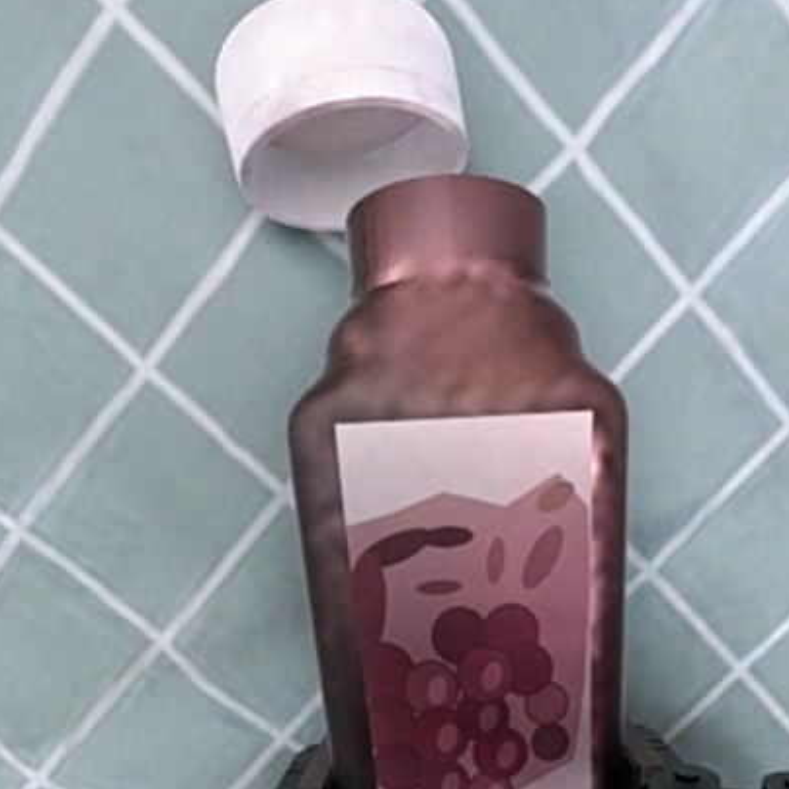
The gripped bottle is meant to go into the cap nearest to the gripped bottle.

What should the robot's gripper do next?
Tilt the gripped bottle's rear end 7° to the right, pivoting on its leading end. Shift the gripped bottle 14 mm to the left and 2 mm further from the camera. Then push it straight in.
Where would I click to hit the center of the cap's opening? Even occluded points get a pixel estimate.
[356, 175]
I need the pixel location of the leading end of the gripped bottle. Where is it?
[447, 227]
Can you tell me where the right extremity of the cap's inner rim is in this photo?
[458, 154]
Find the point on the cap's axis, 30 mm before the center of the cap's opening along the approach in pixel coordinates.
[395, 360]
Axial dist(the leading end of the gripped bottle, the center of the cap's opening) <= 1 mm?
no
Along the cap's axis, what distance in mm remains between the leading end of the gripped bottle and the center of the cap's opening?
11 mm
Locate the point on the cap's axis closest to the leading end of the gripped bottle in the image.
[371, 247]
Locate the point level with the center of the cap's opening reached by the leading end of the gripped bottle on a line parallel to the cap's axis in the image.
[434, 151]
